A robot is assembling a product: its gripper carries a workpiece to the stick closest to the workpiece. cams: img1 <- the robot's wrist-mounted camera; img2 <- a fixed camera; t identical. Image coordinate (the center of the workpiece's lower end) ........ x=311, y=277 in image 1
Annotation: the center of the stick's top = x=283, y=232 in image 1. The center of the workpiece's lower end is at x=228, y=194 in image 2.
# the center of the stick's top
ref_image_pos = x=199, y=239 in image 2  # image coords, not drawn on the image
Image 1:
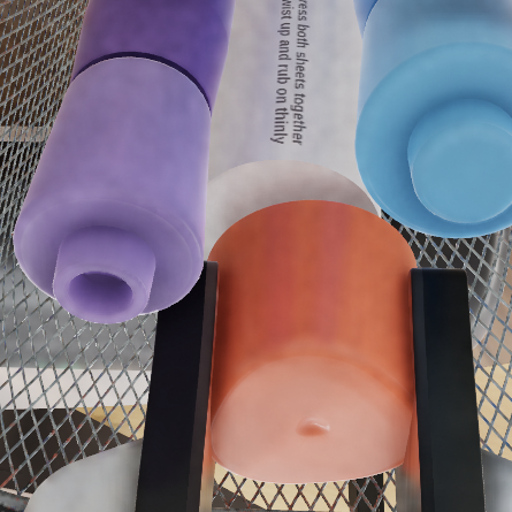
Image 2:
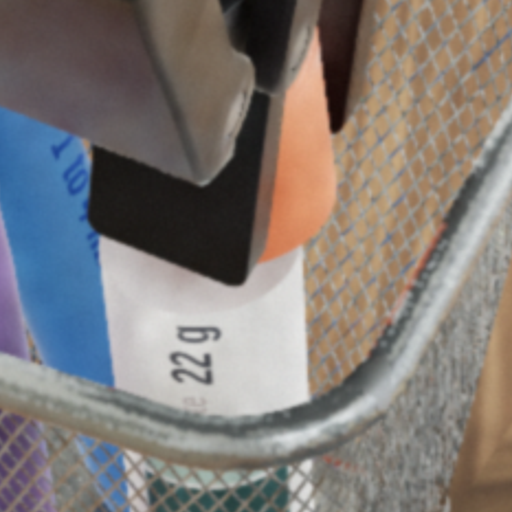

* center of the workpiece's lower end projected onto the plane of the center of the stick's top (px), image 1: x=312, y=246
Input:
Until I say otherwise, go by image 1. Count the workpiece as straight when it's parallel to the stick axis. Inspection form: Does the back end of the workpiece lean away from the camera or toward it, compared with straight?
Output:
The back end leans 2° toward the camera.
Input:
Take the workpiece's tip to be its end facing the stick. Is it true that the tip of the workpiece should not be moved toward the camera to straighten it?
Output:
No
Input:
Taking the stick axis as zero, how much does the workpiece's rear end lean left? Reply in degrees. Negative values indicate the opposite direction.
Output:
-1
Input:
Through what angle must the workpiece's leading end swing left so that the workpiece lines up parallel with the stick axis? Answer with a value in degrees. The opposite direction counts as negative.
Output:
-1
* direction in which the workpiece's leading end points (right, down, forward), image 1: [-0.01, -0.70, 0.72]
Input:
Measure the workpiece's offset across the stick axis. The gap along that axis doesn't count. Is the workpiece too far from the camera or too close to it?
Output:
Too far from the camera, by 3 mm.
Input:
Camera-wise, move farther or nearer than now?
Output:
Nearer
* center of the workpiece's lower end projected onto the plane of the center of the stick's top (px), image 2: x=230, y=224
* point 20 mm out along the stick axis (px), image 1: x=277, y=350
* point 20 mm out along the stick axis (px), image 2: x=190, y=127
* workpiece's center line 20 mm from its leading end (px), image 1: x=312, y=397
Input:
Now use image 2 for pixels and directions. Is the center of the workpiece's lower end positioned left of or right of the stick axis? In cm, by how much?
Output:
right, 0.4 cm
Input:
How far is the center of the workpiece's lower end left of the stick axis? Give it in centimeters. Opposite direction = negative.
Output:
-0.4
